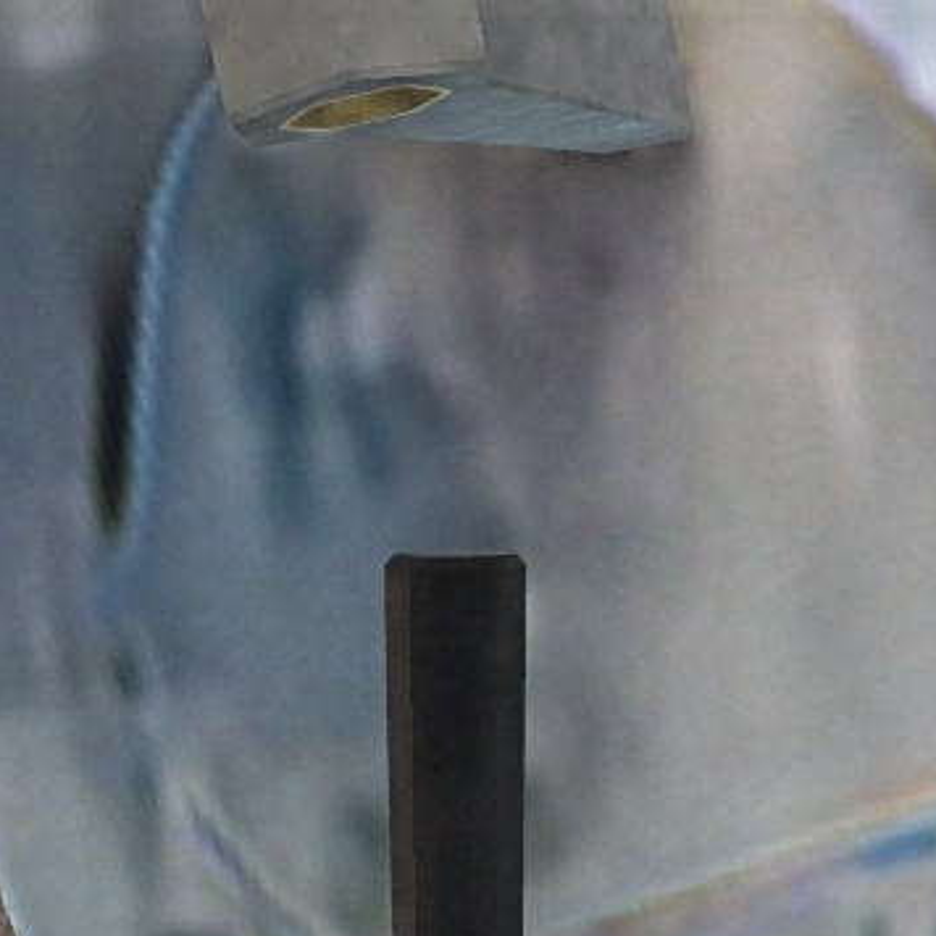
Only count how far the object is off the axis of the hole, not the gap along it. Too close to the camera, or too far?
Too close.

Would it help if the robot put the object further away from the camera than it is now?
Yes

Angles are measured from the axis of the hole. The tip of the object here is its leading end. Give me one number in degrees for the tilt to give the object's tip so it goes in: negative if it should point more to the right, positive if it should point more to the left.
+11.3°

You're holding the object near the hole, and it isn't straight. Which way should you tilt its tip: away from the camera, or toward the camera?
toward
